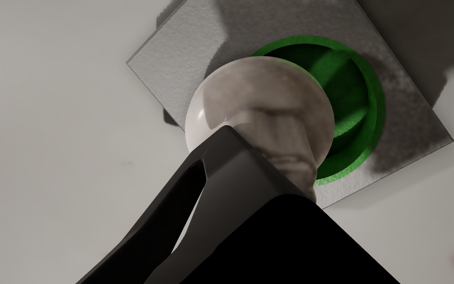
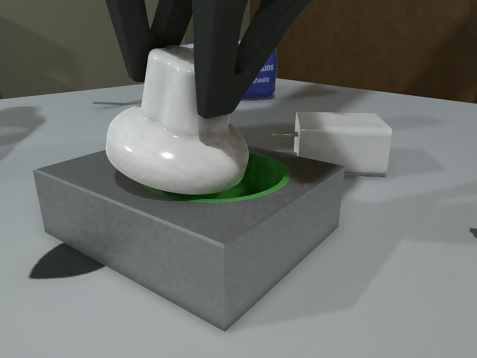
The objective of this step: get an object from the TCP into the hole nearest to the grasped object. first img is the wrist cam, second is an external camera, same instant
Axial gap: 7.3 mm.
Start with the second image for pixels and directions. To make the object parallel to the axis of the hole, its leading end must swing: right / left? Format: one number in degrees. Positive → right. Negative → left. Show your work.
Leading end at (177, 156)
30 mm back along its center line: (193, 77)
If it were straight, that would be at (172, 71)
The difference has a component of 20.3 px right
At about 3.04 px/mm, that's 20.3 / 3.04 = 6.7 mm
Its rear end leans asin(6.7 / 30) = 13° that way, so its leading end points left
So: 13
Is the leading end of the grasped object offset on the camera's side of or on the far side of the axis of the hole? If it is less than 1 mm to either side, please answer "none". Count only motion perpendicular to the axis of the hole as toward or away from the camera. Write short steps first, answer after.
The second image: leading end at (177, 156), hole at (215, 171)
The first image: leading end at (257, 125), hole at (299, 117)
Let g be the gap along the axis, d the offset away from the second image's camera, and s the offset to the right in the second image
s ≈ -13.9 mm
In the second image it looks 5.5 mm out along the axis: 0.94 g + 0.35 d + 0.02 s = 5.5
In the first image it looks 3.8 mm out along the axis: 0.29 g - 0.95 d + 0.1 s = 3.8
Solving: g = 7.3 mm, d = -3.2 mm
So: camera's side
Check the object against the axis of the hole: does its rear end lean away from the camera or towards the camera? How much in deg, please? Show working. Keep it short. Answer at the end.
If it were straight, the object would be seen about 72° from end-on
It's seen about 62° from end-on
Its rear end leans 72 - 62 = 10° towards the camera, so its leading end points away from the camera
So: 10 degrees towards
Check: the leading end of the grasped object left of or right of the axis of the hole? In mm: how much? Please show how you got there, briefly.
Leading end at (177, 156), hole at (215, 171)
Gap along the axis ≈ 7.3 mm
Pushed straight in, it lands at (178, 175)
Its miss has a component of 37.1 px left
Scale that way ≈ 2.68 px/mm
Offset = 37.1 / 2.68 = 13.8 mm
So: 13.8 mm left
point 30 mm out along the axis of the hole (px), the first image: (296, 149)
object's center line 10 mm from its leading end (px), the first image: (259, 140)
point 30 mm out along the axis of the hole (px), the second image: (214, 91)
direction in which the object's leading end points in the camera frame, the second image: [-0.24, 0.84, 0.48]
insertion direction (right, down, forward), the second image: [0.00, 0.93, 0.37]
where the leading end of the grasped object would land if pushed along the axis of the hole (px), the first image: (260, 119)
